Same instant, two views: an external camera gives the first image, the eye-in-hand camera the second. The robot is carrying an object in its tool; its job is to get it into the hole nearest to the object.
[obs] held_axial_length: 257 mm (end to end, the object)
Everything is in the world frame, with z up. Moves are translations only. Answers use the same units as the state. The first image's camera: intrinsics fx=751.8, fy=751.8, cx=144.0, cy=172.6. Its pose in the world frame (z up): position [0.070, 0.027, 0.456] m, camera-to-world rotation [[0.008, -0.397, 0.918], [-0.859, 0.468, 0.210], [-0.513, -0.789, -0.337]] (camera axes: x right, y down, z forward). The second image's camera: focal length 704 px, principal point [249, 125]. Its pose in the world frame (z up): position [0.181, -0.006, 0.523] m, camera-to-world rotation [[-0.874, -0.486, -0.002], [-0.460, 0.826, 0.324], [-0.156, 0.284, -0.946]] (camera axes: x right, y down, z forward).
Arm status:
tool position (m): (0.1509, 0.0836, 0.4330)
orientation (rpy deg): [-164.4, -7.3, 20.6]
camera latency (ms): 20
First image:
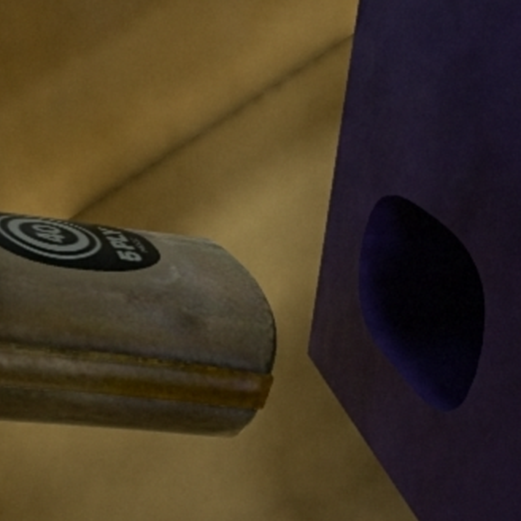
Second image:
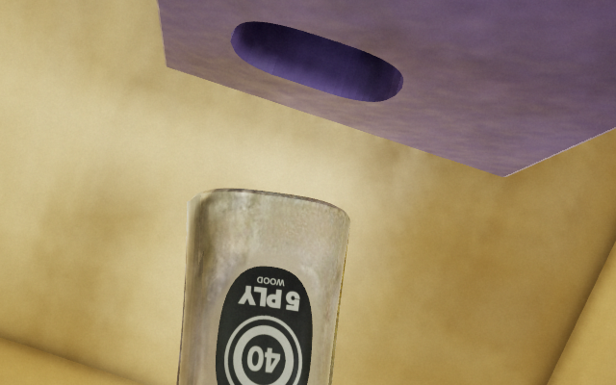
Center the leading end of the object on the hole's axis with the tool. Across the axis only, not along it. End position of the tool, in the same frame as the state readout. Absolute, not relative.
(0.1515, 0.0810, 0.4370)
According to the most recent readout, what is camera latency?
20 ms
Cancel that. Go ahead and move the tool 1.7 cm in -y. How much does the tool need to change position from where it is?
(0.0000, -0.0170, 0.0000)
